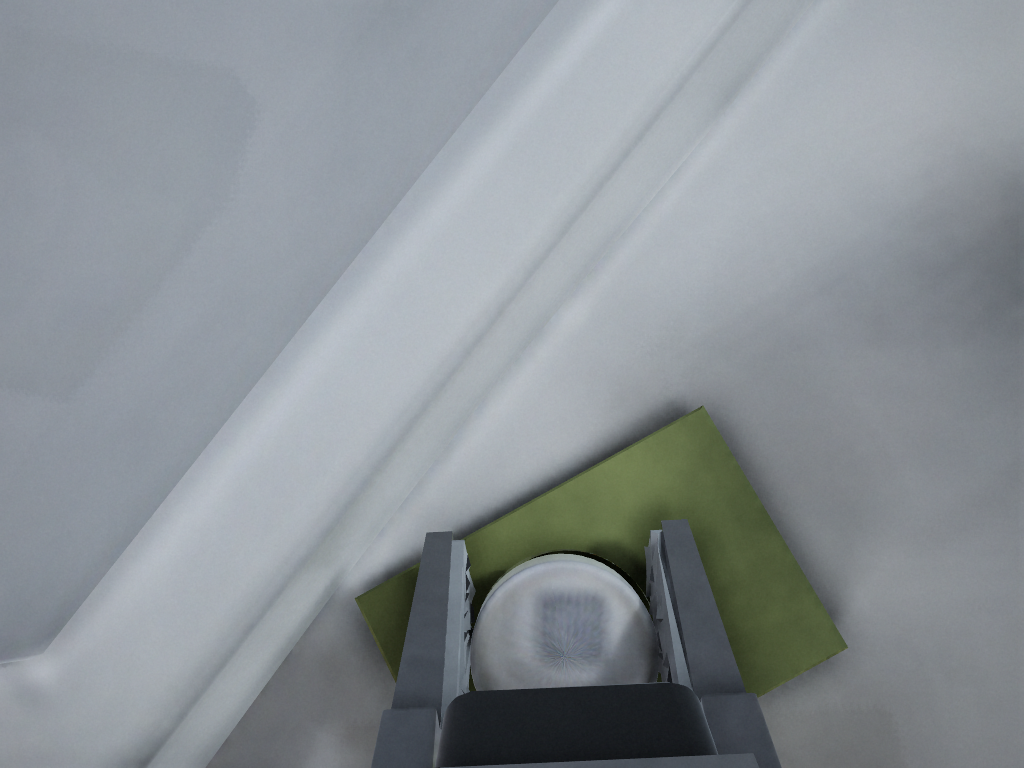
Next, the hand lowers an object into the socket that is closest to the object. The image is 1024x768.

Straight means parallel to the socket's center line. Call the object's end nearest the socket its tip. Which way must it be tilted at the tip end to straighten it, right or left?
right

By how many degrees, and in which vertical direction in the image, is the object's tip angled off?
5° up

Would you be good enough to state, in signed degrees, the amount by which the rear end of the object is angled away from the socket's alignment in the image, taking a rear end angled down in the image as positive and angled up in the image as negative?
+5°
